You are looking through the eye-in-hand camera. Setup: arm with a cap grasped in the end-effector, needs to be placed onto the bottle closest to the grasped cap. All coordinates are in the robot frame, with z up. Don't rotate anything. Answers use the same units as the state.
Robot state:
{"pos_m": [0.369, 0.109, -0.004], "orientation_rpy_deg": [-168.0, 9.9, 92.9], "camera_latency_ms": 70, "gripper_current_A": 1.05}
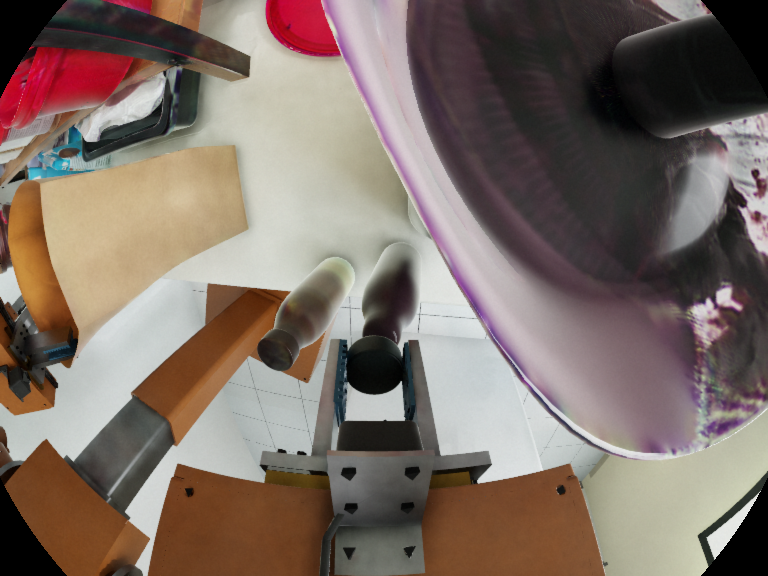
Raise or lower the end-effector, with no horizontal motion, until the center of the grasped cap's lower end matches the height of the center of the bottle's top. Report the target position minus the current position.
[0.000, 0.000, -0.028]

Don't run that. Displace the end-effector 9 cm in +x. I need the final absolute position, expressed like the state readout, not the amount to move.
[0.459, 0.109, -0.004]
